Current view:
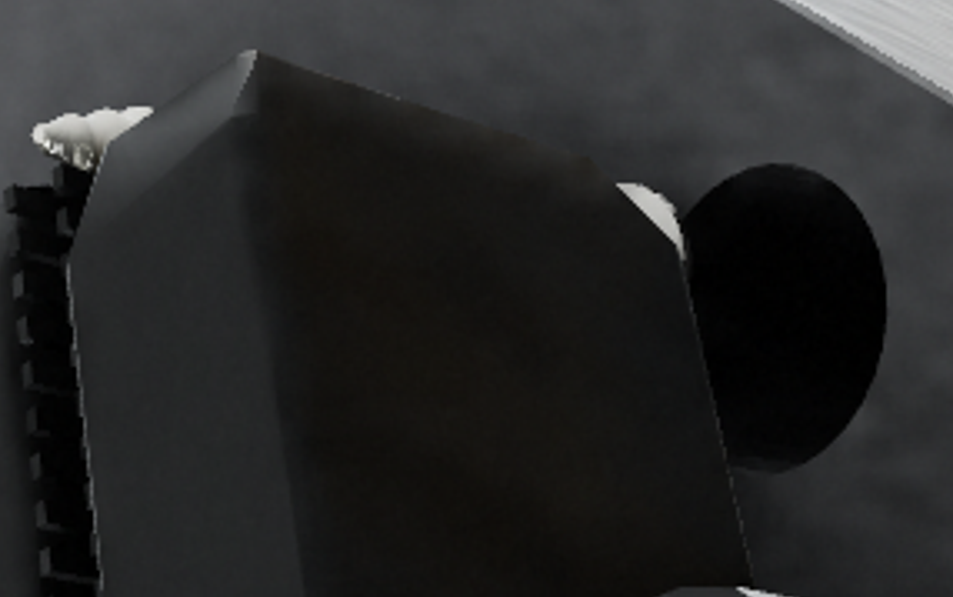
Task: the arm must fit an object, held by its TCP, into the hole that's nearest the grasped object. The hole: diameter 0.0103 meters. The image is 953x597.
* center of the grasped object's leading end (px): [620, 281]
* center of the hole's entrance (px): [763, 318]
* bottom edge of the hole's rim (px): [737, 474]
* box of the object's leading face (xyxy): [548, 186, 694, 377]
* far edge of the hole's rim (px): [650, 298]
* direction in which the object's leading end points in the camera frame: [0.67, 0.21, 0.71]
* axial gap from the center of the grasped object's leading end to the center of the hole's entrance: 0.3 mm
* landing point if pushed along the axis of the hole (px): [626, 282]

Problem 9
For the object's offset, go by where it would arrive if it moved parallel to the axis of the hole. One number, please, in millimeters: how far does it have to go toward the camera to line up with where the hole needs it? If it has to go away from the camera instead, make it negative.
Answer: +6.4 mm

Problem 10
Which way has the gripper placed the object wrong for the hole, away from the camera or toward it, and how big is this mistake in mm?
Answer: Away from the camera, 6.4 mm.

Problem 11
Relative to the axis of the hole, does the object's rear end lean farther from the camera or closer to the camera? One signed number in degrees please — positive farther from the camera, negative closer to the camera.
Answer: 0

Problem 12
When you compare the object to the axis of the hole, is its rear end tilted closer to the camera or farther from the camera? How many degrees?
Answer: 0 deg

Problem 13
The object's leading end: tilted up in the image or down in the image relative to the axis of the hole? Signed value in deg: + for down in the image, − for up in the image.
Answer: 3

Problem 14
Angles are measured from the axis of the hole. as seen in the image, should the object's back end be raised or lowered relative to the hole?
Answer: it should be lowered.

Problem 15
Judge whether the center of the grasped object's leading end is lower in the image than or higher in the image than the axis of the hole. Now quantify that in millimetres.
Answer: higher, 0.4 mm
